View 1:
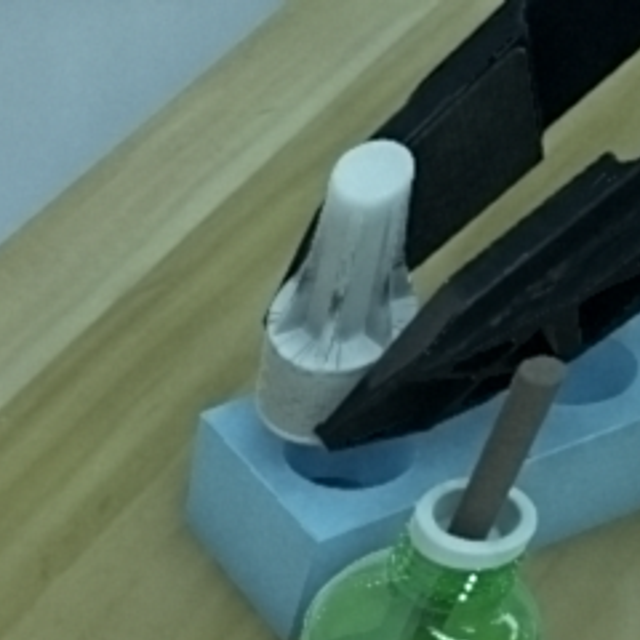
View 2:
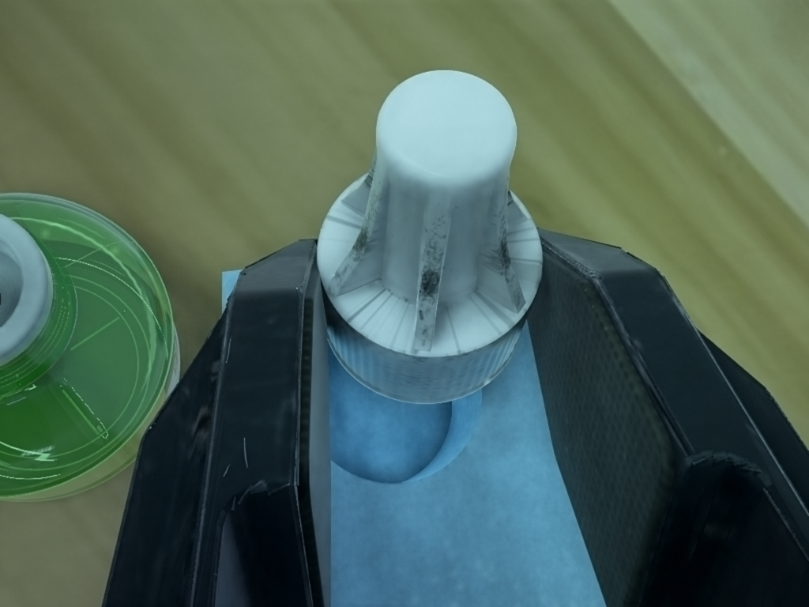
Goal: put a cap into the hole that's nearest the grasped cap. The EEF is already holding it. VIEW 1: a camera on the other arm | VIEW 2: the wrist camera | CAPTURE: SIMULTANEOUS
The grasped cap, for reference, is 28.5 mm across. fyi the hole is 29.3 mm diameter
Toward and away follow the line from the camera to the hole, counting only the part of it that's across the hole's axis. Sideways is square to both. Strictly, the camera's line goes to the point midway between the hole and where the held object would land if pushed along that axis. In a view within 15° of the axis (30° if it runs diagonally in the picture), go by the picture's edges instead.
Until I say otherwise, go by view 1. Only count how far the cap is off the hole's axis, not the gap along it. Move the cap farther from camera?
Yes
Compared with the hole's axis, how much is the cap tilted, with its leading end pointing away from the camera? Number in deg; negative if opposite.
+13.7
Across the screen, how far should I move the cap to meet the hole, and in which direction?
8.6 mm to the right
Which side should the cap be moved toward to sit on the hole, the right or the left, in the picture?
right
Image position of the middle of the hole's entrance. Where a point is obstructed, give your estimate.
(349, 447)
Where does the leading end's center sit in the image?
(324, 389)
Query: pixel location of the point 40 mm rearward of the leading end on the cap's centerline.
(369, 184)
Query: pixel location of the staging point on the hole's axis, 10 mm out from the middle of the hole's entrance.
(363, 401)
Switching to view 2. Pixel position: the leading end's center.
(422, 308)
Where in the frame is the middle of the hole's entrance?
(392, 386)
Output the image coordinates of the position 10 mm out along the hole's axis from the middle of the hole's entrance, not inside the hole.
(406, 375)
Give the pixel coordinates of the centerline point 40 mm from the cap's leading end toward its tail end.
(445, 137)
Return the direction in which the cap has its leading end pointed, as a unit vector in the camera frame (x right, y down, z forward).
[-0.03, 0.41, 0.91]
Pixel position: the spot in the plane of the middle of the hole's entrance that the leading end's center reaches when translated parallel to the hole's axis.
(401, 330)
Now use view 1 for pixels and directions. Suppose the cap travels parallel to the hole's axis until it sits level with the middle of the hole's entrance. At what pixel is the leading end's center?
(307, 452)
